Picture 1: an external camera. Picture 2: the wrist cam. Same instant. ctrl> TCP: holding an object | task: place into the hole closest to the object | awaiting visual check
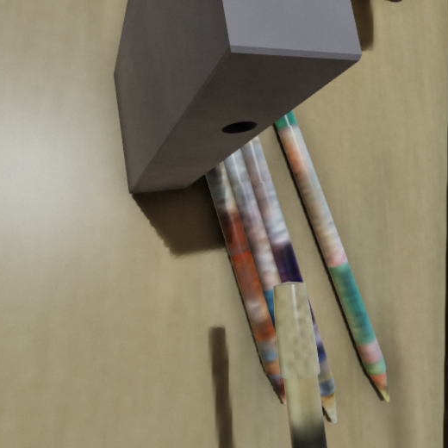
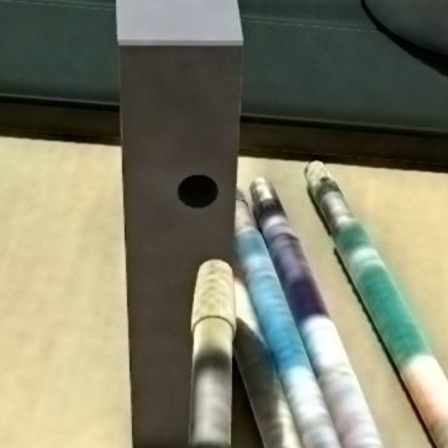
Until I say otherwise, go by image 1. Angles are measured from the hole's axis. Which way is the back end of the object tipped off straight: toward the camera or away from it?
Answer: The back end is tipped toward the camera.
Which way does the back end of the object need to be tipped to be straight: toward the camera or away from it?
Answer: The back end needs to be tipped away from the camera.
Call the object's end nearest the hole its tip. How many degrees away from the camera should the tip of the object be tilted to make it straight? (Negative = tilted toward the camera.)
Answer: -5.5°
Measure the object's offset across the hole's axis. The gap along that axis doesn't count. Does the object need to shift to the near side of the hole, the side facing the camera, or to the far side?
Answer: far
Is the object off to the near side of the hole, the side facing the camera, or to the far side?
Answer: near
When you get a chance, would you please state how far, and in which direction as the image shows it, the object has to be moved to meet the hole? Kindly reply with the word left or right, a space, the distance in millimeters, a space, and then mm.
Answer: left 4.2 mm
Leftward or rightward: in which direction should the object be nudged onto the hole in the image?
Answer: Leftward
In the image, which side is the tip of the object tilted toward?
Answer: Right
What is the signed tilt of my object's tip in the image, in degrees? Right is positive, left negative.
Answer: 2.9°
